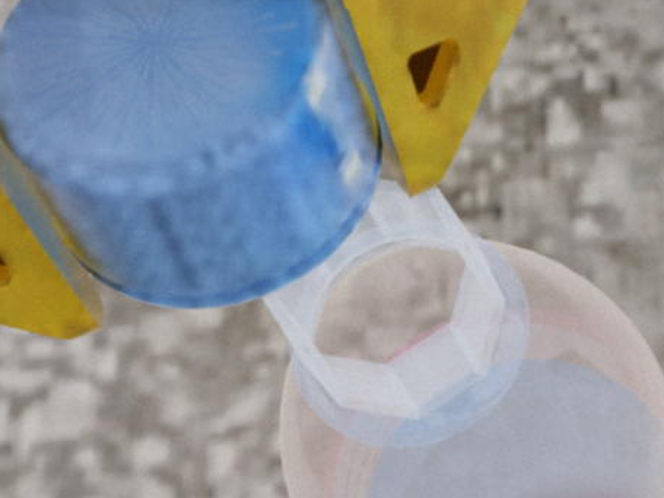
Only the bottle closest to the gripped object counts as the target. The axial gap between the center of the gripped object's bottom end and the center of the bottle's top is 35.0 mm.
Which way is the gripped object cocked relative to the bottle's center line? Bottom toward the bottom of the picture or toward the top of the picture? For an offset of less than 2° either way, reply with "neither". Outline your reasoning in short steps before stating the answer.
Bottom at (222, 174)
10 mm back along its center line: (188, 108)
If it were straight, that would be at (184, 123)
The difference has a component of 15.5 px toward the top of the picture
At about 9.61 px/mm, that's 15.5 / 9.61 = 1.6 mm
Its top leans asin(1.6 / 10) = 9° that way, so its bottom points toward the bottom of the picture
Answer: Down

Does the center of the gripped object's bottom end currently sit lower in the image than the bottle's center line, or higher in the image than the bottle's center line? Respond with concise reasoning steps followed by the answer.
Bottom at (222, 174), bottle at (371, 272)
Gap along the axis ≈ 35.0 mm
Pushed straight on, it lands at (326, 312)
Its miss has a component of 39.3 px toward the bottom of the picture
Scale that way ≈ 7.72 px/mm
Offset = 39.3 / 7.72 = 5.1 mm
Answer: Lower
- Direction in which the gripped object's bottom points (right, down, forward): [0.06, 0.46, 0.89]
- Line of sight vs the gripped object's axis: 41°
